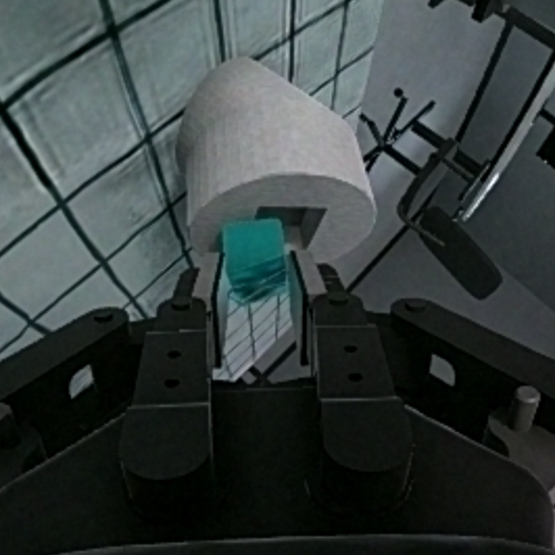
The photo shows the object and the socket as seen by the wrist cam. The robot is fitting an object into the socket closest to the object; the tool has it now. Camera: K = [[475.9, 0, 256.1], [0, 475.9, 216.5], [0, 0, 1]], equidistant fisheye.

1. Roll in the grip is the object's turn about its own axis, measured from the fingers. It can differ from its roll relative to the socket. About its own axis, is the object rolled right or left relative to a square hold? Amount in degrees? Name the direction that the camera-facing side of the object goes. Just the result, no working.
5 deg left
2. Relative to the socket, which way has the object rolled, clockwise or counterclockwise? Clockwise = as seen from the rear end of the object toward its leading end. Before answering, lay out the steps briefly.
Across its leading end, its midline runs from (228, 244) to (282, 238)
Matched to the socket, that would run from (228, 240) to (281, 242)
So it's rolled about 16° counterclockwise
Final answer: counterclockwise
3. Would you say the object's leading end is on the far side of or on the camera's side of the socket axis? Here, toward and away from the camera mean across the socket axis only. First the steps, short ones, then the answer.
Leading end at (255, 241), socket at (283, 232)
Gap along the axis ≈ 0.4 mm
Pushed straight in, it lands at (255, 240)
Its miss has a component of 4.6 px away from the camera
Scale that way ≈ 1.42 px/mm
Offset = 4.6 / 1.42 = 3.2 mm
Final answer: far side
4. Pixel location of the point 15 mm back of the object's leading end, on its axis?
(258, 278)
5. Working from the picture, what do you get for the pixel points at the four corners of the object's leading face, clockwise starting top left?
(222, 223), (280, 216), (284, 256), (234, 262)
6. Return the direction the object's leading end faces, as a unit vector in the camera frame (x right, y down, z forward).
[-0.08, -0.82, 0.56]
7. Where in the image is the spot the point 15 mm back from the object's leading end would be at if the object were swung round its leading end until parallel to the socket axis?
(259, 278)
